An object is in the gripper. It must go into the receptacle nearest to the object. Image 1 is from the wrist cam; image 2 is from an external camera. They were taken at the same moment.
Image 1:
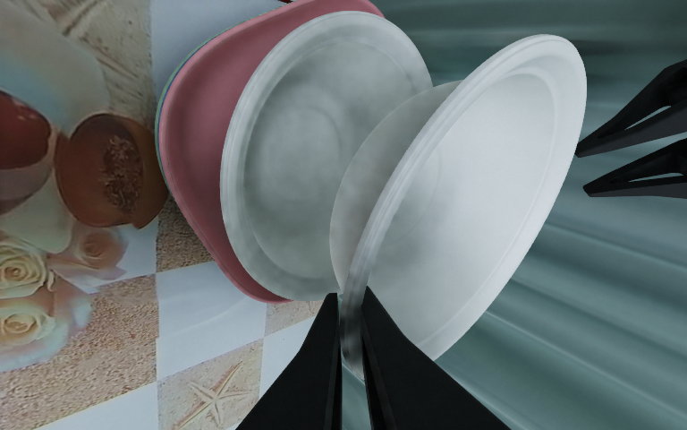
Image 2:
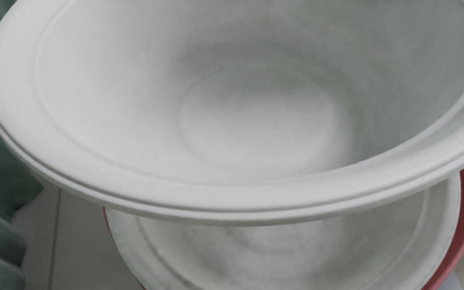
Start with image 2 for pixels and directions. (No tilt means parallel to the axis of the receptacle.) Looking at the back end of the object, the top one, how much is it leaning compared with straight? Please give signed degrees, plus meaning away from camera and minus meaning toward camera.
+8°
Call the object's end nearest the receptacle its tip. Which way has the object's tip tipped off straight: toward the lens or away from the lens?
Toward the lens, by 8°.
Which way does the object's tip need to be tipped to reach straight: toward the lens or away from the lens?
Away from the lens, by 8°.
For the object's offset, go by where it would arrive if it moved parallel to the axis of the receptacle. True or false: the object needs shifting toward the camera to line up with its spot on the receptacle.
True
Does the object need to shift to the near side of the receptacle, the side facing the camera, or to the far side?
near
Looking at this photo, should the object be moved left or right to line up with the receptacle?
It should be moved right.
